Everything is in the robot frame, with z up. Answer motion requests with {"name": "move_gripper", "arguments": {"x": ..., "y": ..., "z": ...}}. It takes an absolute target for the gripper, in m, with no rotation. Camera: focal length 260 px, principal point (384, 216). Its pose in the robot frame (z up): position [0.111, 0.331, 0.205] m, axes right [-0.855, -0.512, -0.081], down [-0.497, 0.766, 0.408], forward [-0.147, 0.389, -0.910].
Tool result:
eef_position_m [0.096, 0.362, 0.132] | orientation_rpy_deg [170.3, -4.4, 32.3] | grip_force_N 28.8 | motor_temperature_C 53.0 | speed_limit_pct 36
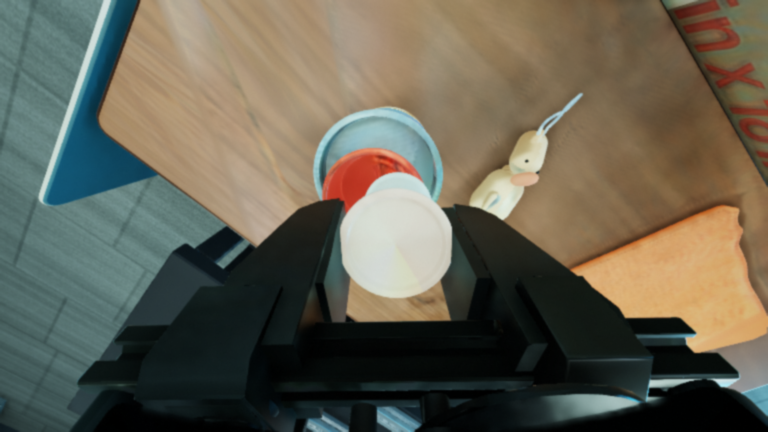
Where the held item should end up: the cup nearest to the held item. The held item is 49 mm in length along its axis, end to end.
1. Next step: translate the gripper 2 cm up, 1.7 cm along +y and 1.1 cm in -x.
{"name": "move_gripper", "arguments": {"x": 0.085, "y": 0.379, "z": 0.152}}
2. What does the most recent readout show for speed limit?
36%
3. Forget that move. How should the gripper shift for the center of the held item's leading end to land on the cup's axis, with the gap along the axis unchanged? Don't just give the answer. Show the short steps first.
Now at [0.096, 0.362, 0.132]
Move by [0.009, 0.006, 0.000]
x: 0.096 + 0.009 = 0.105
y: 0.362 + 0.006 = 0.368
z: 0.132 + 0.000 = 0.132
=> {"name": "move_gripper", "arguments": {"x": 0.105, "y": 0.368, "z": 0.132}}
